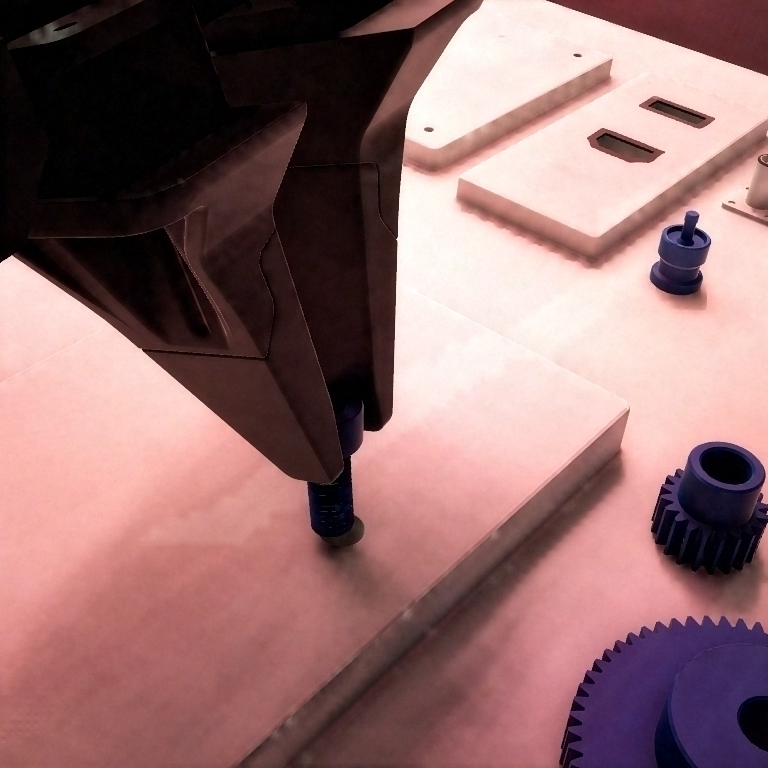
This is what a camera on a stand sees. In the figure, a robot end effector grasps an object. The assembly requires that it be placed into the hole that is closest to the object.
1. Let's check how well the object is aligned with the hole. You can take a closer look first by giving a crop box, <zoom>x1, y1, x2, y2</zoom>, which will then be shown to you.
<zoom>280, 480, 390, 590</zoom>
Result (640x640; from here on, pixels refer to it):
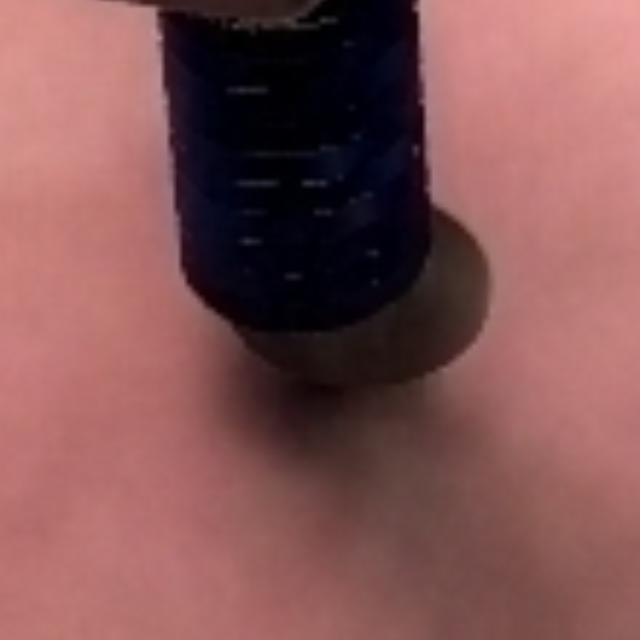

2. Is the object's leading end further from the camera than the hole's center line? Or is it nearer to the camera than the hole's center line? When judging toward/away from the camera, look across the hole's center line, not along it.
nearer

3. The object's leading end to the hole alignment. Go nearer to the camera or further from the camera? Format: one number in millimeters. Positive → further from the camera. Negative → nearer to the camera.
2

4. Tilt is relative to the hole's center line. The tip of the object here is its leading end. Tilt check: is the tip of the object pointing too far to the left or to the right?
right

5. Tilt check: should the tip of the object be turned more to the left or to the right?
left

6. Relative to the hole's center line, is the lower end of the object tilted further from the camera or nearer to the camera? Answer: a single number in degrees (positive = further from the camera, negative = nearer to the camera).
-3

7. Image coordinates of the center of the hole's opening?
(356, 283)

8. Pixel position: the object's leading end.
(306, 256)

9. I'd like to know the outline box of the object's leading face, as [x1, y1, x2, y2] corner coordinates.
[179, 172, 432, 343]

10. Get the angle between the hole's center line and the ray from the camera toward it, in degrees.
44°

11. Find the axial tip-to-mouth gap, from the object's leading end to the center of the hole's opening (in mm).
3 mm

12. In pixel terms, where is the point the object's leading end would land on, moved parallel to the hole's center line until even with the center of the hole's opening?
(303, 318)

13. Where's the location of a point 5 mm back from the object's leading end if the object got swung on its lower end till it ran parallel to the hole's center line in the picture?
(312, 148)
